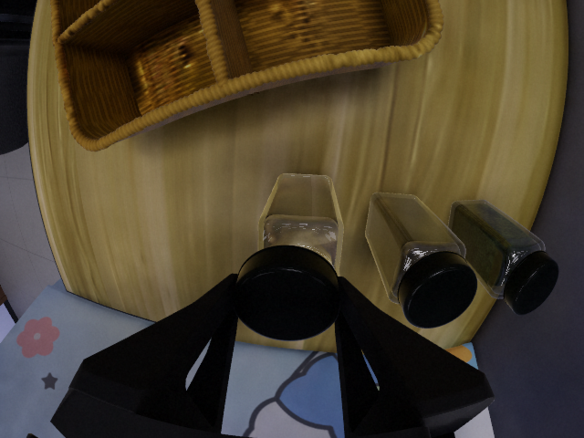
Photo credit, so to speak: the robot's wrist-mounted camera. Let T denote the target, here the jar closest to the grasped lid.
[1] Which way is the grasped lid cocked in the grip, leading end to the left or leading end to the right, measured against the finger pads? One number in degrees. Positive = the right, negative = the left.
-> 3

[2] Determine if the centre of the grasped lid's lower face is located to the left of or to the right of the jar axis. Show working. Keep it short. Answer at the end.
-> Leading end at (287, 287), jar at (297, 280)
Gap along the axis ≈ 4.4 mm
Pushed straight on, it lands at (288, 281)
Its miss has a component of 8.7 px to the left
Scale that way ≈ 2.29 px/mm
Offset = 8.7 / 2.29 = 3.8 mm
Answer: Left

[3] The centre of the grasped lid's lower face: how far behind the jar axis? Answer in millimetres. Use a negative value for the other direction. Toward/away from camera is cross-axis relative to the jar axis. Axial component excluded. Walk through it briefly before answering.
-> Leading end at (287, 287), jar at (297, 280)
Gap along the axis ≈ 4.4 mm
Pushed straight on, it lands at (288, 281)
Its miss has a component of 1.7 px away from the viewer
Scale that way ≈ 1.79 px/mm
Offset = 1.7 / 1.79 = 0.9 mm
Answer: 0.9

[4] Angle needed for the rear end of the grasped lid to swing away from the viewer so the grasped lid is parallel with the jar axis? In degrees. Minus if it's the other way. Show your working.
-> If it were straight, the grasped lid would be seen about 39° from end-on
It's seen about 41° from end-on
Its rear end leans 41 - 39 = 2° away from the viewer, so its leading end points toward the viewer
Answer: -2

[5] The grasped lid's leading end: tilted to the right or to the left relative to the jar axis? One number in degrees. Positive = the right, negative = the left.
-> 0

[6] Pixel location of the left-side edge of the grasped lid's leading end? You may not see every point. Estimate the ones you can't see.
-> (237, 282)

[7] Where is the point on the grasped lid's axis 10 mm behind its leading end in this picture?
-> (286, 304)

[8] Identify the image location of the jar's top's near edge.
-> (301, 243)

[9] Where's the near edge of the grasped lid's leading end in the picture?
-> (291, 244)

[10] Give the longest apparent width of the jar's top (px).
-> 85

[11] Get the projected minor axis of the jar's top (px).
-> 67

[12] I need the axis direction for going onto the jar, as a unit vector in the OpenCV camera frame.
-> [0.06, -0.41, 0.91]

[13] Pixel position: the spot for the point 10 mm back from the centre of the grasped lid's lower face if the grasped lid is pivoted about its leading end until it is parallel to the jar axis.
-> (285, 303)

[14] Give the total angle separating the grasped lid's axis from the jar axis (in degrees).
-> 2
